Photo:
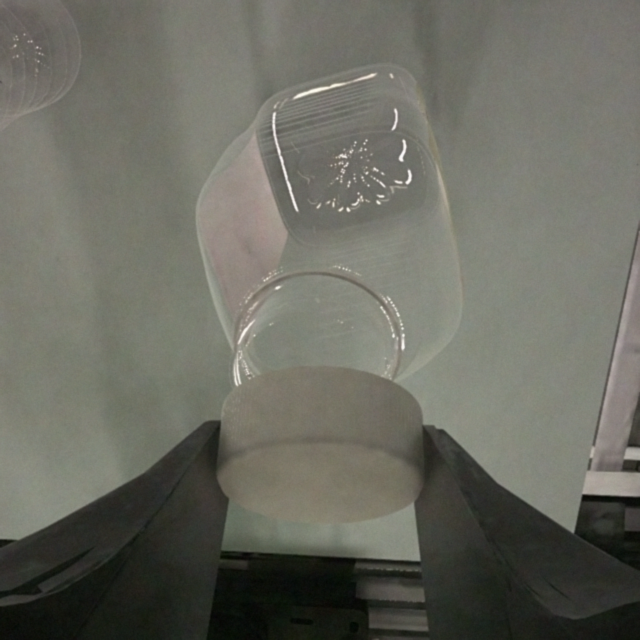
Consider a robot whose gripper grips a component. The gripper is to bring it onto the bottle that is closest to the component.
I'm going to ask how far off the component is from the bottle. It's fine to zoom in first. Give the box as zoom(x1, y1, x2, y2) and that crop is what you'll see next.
zoom(200, 220, 540, 560)
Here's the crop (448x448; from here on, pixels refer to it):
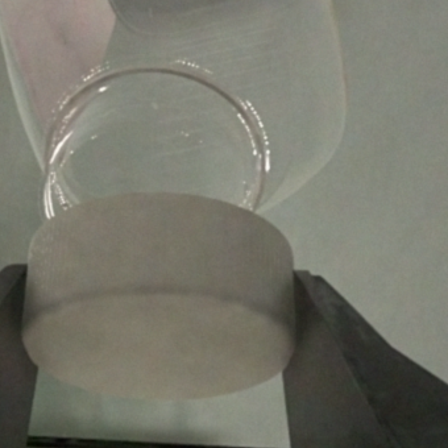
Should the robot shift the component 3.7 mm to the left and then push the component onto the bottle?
Not yet. Swing the component's back end 5.7 degrees to the left and 25.9 degrees toward the viewer, pivoting on its leading end. Then make that move, and slide it straight on.
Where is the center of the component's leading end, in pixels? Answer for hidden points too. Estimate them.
(161, 261)
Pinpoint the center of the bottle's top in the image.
(146, 213)
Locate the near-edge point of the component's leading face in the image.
(180, 192)
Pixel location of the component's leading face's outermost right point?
(291, 270)
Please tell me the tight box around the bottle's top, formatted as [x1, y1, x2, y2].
[43, 119, 252, 299]
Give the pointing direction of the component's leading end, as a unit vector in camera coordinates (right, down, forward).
[0.03, -0.81, 0.59]
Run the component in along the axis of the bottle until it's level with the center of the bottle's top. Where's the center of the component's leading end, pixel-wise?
(167, 216)
